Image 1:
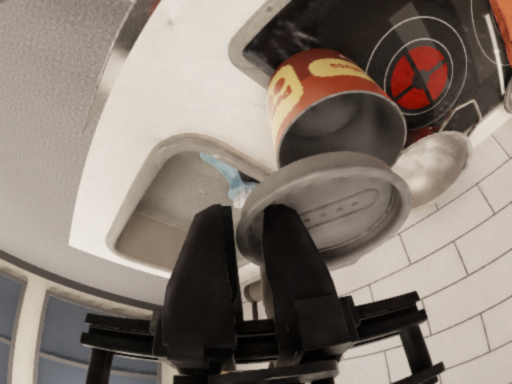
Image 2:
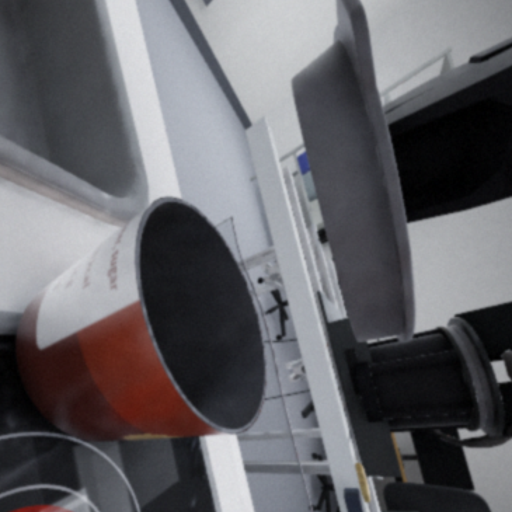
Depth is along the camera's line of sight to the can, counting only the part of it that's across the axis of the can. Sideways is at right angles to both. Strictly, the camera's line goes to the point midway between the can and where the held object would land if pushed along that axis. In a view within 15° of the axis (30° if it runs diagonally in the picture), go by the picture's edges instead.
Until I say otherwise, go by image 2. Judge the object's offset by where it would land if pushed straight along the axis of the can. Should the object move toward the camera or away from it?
toward
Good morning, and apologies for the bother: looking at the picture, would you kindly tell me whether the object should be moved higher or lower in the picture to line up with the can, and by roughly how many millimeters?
Lower, by 10.9 mm
